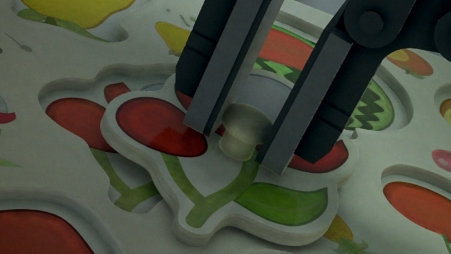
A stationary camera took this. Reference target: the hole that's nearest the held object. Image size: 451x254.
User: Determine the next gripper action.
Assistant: Tilt the held object's rear end 4° to the far side, pivoting on its leading end. Move the held object 14.9 mm left and 2.9 mm to the far side. Then push it straight in.
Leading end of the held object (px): (238, 159)
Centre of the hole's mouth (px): (177, 137)
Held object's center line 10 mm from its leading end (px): (255, 125)
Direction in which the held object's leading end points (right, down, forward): [-0.38, 0.79, 0.49]
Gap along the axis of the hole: 3.6 mm
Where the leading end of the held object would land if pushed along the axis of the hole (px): (232, 171)
